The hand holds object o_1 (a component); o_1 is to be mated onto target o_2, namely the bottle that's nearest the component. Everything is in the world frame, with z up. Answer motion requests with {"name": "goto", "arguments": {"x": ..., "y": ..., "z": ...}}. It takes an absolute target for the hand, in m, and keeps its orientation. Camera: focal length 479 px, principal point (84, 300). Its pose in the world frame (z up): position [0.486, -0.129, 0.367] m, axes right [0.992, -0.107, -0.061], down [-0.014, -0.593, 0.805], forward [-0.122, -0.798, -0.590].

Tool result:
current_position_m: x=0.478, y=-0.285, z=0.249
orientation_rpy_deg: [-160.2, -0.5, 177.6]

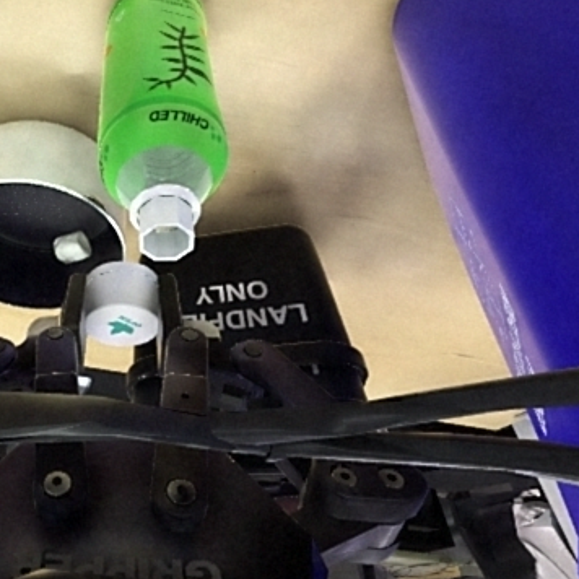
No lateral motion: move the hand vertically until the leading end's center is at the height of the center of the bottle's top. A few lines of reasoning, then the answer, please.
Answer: Now at x=0.478, y=-0.285, z=0.249
Move by x=0.000, y=0.000, z=-0.026
x: 0.478 + 0.000 = 0.478
y: -0.285 + 0.000 = -0.285
z: 0.249 - 0.026 = 0.223
=> {"name": "goto", "arguments": {"x": 0.478, "y": -0.285, "z": 0.223}}

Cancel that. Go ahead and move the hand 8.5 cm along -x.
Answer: {"name": "goto", "arguments": {"x": 0.393, "y": -0.285, "z": 0.249}}
